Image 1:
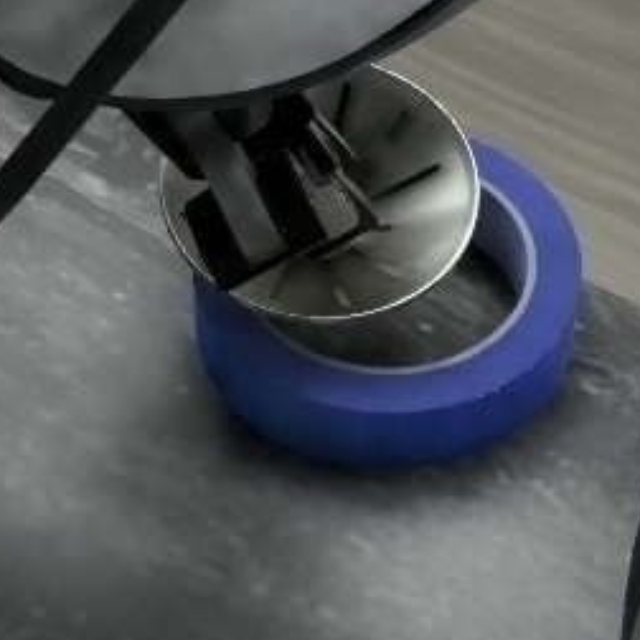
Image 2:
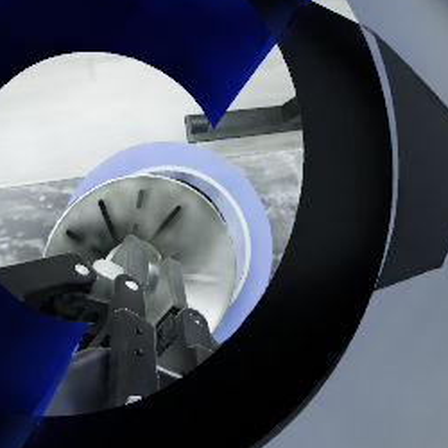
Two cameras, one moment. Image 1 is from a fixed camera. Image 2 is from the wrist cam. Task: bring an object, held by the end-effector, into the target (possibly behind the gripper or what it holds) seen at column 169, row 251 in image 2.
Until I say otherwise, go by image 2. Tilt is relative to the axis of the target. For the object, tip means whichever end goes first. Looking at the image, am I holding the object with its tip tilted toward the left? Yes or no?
Yes

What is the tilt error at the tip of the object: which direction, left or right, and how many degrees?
Left, 9°

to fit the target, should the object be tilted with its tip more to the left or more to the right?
right

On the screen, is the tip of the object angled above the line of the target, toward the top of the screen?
Yes

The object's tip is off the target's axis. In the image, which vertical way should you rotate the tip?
Down

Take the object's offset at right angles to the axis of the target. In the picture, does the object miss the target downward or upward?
It misses downward in the picture.

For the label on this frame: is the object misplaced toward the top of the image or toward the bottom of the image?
Bottom

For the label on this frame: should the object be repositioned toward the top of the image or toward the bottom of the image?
Top

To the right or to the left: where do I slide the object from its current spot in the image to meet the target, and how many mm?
To the right, 18.0 mm

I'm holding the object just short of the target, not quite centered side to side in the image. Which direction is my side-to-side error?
Leftward.

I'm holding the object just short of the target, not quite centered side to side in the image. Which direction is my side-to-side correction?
Rightward.
